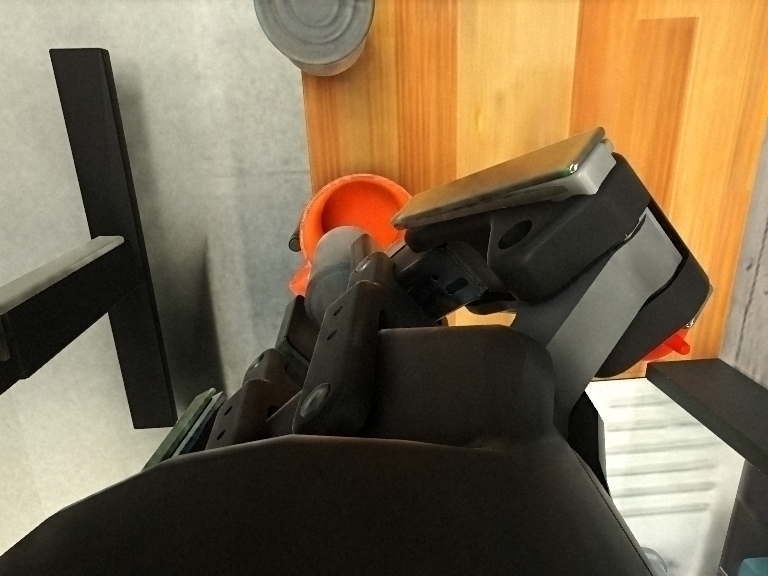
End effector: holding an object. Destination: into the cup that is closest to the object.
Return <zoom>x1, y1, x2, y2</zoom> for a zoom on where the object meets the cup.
<zoom>230, 100, 500, 370</zoom>
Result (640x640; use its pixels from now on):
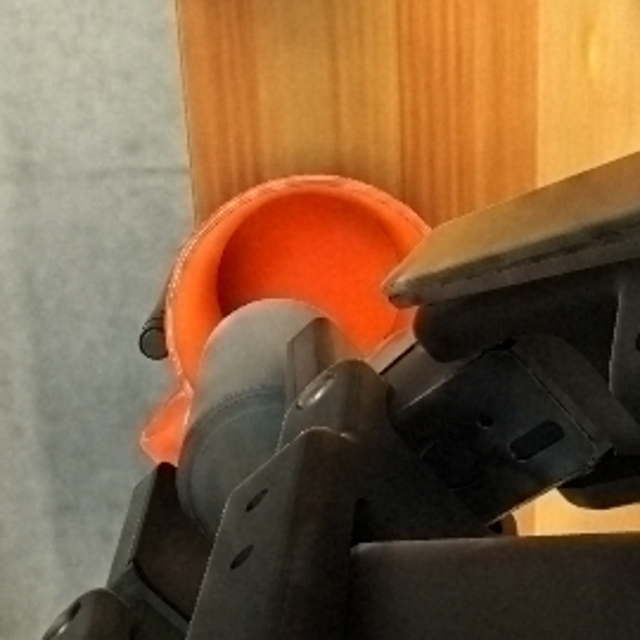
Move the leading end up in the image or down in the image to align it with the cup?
up
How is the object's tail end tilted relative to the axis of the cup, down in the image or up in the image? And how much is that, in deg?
0°
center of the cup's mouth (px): [315, 327]
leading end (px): [278, 374]
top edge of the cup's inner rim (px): [313, 185]
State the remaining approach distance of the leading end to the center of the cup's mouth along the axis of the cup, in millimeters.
Can't tell exactly when looking along the axis: probably 0 to 24 mm. A look from the side would help.
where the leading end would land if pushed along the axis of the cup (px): [278, 346]
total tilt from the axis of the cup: 1°
